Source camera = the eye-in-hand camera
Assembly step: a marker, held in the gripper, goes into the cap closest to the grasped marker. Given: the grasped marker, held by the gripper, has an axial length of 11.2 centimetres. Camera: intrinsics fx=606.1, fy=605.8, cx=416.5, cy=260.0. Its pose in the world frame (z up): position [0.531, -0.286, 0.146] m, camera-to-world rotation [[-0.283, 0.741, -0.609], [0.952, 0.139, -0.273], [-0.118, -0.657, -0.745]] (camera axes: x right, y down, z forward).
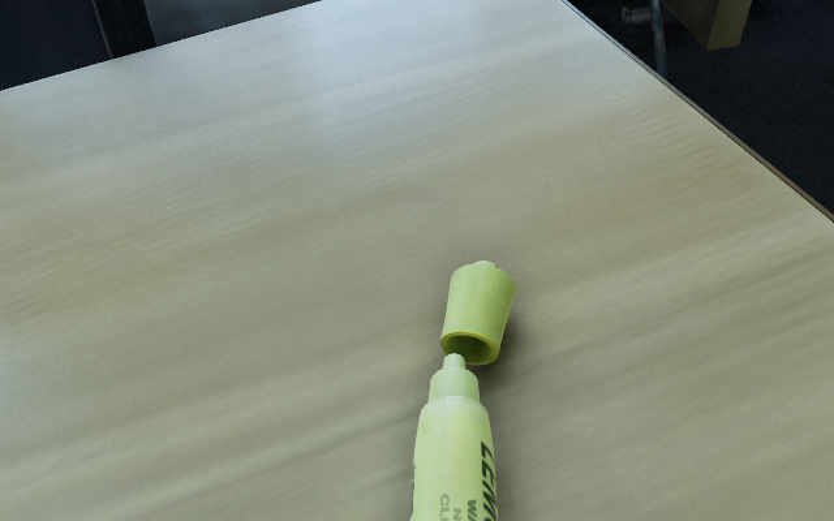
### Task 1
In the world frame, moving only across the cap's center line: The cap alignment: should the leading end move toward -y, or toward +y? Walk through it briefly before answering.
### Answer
Move to the right ≈ 3.4 mm, along [-0.04, 0.98, -0.18]
Move away from the viewer ≈ 2.2 mm, along [0.01, -0.18, -0.98]
y: 3.4 × 0.98 + 2.2 × -0.18 = 2.9 mm
Answer: +y
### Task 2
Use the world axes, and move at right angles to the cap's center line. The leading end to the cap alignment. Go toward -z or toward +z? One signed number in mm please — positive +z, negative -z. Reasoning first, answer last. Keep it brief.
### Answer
Move to the right ≈ 3.4 mm, along [-0.04, 0.98, -0.18]
Move away from the viewer ≈ 2.2 mm, along [0.01, -0.18, -0.98]
z: 3.4 × -0.18 + 2.2 × -0.98 = -2.8 mm
Answer: -2.8
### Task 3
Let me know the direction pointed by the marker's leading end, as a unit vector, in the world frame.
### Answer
[-0.96, -0.25, -0.15]
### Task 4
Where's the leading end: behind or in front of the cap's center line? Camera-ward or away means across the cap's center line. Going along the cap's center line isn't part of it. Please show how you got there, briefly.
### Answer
Leading end at (454, 354), cap at (468, 349)
Gap along the axis ≈ 3.9 mm
Pushed straight in, it lands at (457, 341)
Its miss has a component of 4.5 px toward the viewer
Scale that way ≈ 2.01 px/mm
Offset = 4.5 / 2.01 = 2.2 mm
Answer: in front
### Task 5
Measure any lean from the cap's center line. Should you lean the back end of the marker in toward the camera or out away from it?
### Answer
away
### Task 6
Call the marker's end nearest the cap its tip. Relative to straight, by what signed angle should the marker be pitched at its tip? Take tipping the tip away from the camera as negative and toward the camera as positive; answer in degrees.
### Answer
+11°
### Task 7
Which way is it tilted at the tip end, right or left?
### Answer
left
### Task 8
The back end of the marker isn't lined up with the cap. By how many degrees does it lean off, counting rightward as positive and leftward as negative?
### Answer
+10°
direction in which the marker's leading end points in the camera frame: [0.05, -0.64, 0.76]
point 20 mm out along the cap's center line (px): (453, 417)
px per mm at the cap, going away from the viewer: 2.0
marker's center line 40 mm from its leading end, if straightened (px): (416, 509)
